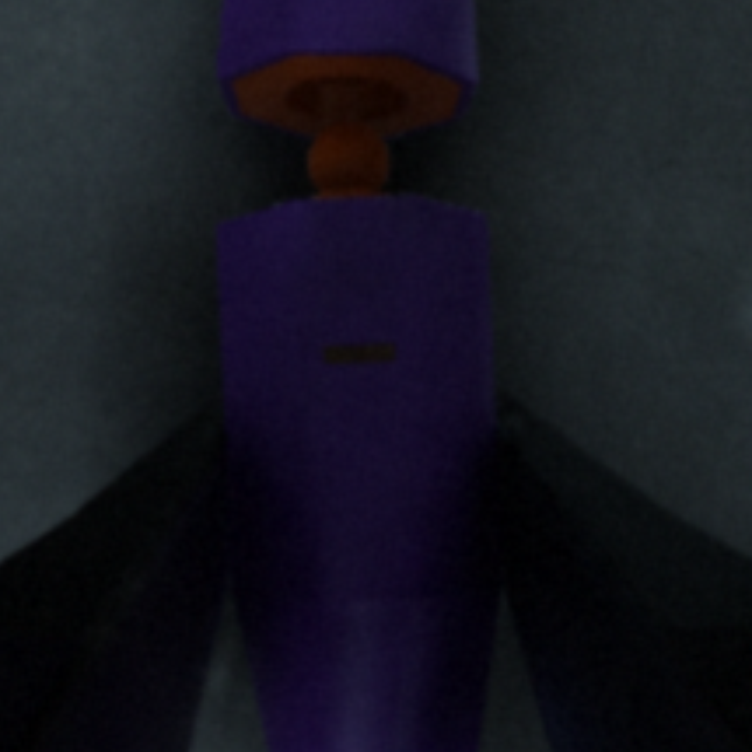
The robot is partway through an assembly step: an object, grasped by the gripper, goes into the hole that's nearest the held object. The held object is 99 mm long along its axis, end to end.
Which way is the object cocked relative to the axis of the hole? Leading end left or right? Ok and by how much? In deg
Left, 3°
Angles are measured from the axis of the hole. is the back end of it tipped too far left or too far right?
right
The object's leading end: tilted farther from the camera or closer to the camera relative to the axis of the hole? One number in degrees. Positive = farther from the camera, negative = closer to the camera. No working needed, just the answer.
1
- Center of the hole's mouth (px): (347, 99)
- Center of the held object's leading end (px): (346, 124)
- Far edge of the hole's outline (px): (346, 119)
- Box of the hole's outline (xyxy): [286, 77, 407, 119]
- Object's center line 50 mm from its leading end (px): (363, 507)
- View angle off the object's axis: 70°
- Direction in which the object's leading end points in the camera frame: [-0.04, -0.97, 0.25]
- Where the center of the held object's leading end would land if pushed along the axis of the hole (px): (347, 100)
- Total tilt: 3°
